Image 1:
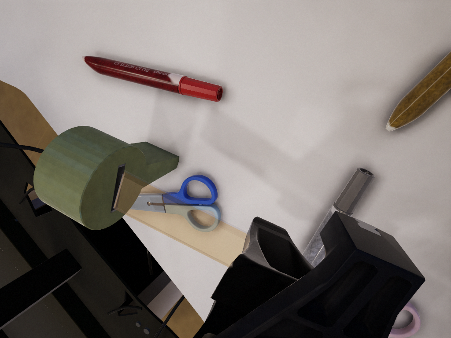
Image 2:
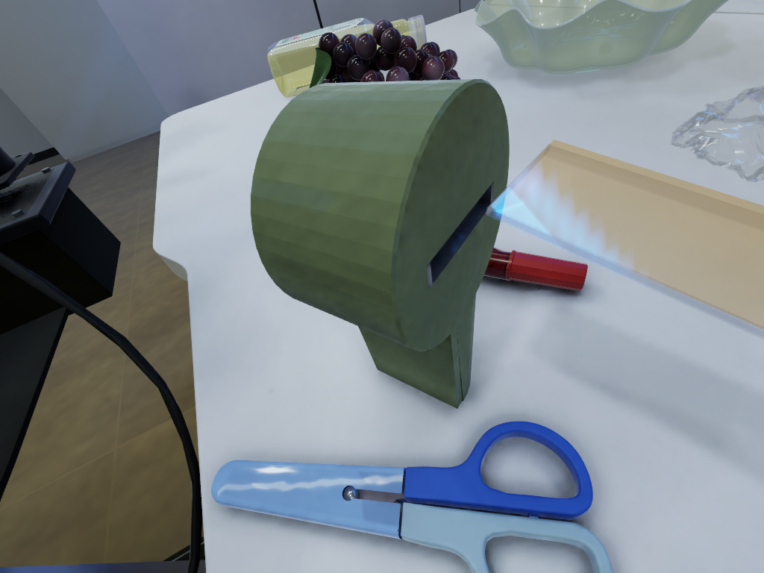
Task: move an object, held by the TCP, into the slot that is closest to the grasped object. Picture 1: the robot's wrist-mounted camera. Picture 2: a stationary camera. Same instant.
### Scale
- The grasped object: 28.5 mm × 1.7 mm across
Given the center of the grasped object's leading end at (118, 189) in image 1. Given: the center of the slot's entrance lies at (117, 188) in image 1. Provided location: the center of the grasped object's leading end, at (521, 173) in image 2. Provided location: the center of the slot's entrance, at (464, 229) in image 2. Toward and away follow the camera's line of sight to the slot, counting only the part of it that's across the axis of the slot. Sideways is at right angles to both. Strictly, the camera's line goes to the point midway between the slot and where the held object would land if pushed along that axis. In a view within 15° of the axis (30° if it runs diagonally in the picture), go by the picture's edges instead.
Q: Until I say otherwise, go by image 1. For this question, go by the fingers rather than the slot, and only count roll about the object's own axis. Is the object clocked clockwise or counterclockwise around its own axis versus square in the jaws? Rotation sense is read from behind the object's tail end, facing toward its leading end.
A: counterclockwise
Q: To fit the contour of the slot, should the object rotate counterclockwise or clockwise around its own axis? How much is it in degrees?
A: clockwise, 4.2°
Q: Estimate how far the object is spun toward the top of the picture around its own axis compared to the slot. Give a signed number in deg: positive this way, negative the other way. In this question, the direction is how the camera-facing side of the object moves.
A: -4.2
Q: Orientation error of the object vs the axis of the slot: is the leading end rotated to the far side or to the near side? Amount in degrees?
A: near side, 13.4°
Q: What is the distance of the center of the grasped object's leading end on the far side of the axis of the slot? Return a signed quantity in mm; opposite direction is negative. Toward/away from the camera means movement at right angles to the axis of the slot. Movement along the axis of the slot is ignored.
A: -13.4
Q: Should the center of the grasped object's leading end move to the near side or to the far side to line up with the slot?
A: far side
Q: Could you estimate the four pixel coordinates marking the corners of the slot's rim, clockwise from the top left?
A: (118, 167), (124, 165), (117, 208), (111, 211)
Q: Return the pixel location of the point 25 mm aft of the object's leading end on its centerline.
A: (155, 208)
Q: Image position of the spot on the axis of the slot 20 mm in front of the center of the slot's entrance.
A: (142, 201)
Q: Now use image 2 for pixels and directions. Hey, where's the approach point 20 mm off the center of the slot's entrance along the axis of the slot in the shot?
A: (558, 249)
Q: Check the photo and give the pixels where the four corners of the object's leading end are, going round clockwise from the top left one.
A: (552, 139), (550, 146), (485, 214), (486, 207)
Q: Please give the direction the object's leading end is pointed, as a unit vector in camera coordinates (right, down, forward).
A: [-0.76, -0.49, 0.43]
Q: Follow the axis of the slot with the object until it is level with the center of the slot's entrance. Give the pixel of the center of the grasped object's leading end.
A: (478, 169)
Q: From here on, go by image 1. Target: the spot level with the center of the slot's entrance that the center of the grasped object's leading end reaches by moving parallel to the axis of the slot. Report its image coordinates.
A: (106, 183)
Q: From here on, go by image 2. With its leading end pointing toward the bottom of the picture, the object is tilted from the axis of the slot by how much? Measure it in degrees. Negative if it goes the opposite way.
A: -13.4
